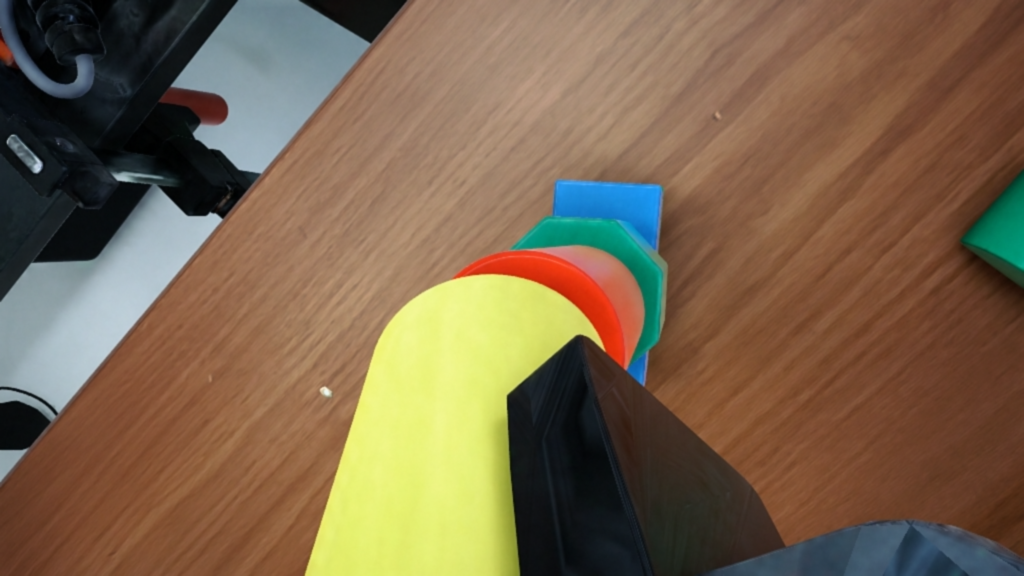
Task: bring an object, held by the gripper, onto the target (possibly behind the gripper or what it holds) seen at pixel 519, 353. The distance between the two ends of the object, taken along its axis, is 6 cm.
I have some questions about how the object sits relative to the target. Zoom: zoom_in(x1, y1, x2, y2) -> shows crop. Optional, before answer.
zoom_in(250, 16, 810, 576)
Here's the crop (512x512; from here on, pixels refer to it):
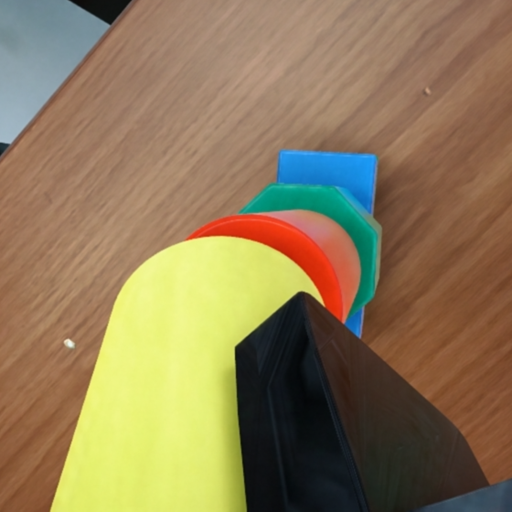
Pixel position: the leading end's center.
(219, 335)
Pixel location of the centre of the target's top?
(246, 308)
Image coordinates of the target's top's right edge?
(342, 311)
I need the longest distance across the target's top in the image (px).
191
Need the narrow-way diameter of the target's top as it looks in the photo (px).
181
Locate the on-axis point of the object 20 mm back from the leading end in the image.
(221, 425)
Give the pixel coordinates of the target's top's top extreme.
(246, 213)
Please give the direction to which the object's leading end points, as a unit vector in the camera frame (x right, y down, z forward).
[-0.04, -0.38, 0.93]
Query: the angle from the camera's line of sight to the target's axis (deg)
14.8
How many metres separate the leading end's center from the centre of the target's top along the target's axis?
Unclear when looking along the axis: probably 0.0110 to 0.0230 m. A look from the side would settle it.
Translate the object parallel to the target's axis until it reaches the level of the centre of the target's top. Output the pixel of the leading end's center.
(241, 318)
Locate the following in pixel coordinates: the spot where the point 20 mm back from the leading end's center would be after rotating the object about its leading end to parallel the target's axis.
(174, 370)
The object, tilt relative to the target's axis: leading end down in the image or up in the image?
Up
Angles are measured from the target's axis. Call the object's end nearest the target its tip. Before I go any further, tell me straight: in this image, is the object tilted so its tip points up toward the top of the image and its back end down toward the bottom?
Yes
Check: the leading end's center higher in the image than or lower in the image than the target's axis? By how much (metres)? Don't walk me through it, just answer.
0.0015 m lower
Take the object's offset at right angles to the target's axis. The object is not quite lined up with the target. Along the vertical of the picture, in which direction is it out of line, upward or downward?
Downward
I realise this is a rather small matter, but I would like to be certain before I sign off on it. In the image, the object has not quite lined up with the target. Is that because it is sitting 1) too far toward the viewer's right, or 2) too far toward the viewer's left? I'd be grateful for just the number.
2
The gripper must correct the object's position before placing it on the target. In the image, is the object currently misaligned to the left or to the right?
To the left
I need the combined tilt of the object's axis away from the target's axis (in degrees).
23.3
